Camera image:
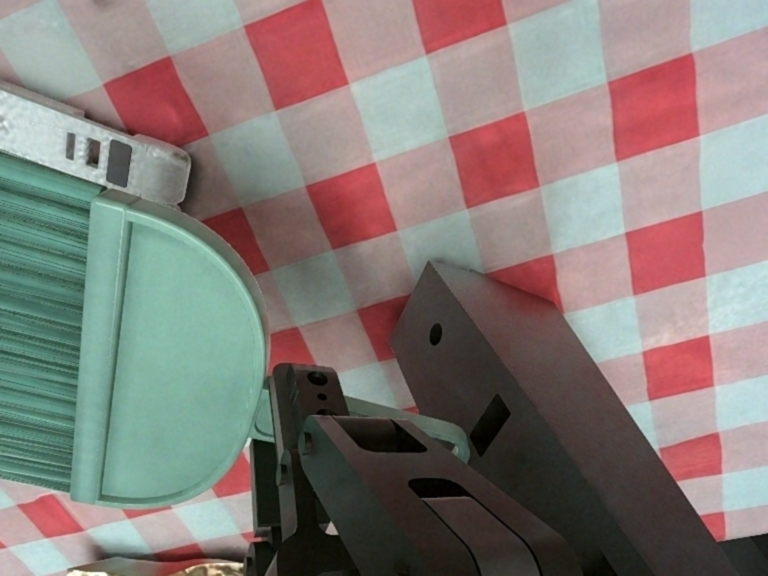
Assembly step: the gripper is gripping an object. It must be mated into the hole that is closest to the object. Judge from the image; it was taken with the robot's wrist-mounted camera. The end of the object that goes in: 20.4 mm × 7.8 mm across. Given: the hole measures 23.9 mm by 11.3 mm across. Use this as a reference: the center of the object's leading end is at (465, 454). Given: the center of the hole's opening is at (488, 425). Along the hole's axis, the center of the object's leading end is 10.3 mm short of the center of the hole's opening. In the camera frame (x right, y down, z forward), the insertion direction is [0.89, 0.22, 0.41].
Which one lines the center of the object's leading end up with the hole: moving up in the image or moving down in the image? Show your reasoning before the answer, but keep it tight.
Leading end at (465, 454), hole at (488, 425)
Gap along the axis ≈ 10.3 mm
Pushed straight in, it lands at (488, 456)
Its miss has a component of 31.3 px down in the image
Scale that way ≈ 2.74 px/mm
Offset = 31.3 / 2.74 = 11.4 mm
Answer: up
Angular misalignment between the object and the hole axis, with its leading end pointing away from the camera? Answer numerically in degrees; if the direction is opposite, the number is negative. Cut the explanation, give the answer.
-12
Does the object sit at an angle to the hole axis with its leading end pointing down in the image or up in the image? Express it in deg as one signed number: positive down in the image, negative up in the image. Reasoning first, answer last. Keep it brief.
Leading end at (465, 454)
50 mm back along its center line: (336, 423)
If it were straight, that would be at (340, 443)
The difference has a component of 18.7 px up in the image
At about 3.12 px/mm, that's 18.7 / 3.12 = 6.0 mm
Its rear end leans asin(6.0 / 50) = 7° that way, so its leading end points down in the image
Answer: 7
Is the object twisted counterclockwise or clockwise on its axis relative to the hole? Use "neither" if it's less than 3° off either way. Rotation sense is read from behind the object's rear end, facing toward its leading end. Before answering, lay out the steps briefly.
Across its leading end, its midline runs from (459, 464) to (471, 444)
Matched to the hole, that would run from (460, 464) to (471, 444)
So it's rolled about 1° clockwise
Answer: neither
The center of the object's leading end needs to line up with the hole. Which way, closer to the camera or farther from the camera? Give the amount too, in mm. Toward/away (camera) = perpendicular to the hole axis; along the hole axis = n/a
farther, 0.1 mm
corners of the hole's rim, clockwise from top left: (497, 392), (511, 413), (480, 458), (468, 435)
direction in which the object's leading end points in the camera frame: [0.94, 0.28, 0.18]
